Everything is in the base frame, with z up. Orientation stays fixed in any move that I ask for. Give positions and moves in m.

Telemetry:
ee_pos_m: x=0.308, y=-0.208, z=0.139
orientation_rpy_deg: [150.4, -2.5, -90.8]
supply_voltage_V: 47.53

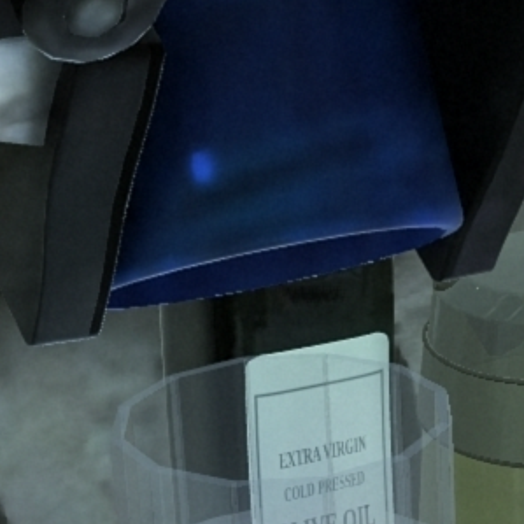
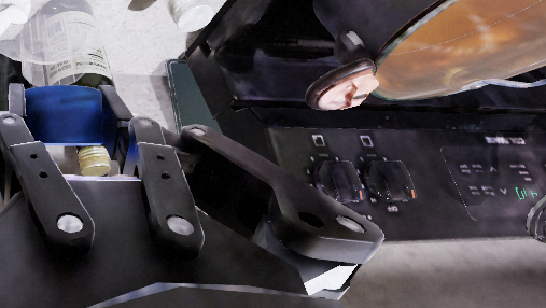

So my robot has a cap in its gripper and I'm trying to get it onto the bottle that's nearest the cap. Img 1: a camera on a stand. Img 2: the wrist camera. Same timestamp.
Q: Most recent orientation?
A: [150.4, -2.5, -90.8]

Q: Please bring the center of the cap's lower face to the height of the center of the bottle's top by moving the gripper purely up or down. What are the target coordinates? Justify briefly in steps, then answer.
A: Now at x=0.308, y=-0.208, z=0.139
Move by x=0.000, y=0.000, z=-0.016
x: 0.308 + 0.000 = 0.308
y: -0.208 + 0.000 = -0.208
z: 0.139 - 0.016 = 0.123
So: x=0.308, y=-0.208, z=0.123

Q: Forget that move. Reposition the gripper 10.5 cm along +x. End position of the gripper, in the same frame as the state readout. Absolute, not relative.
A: x=0.413, y=-0.208, z=0.139
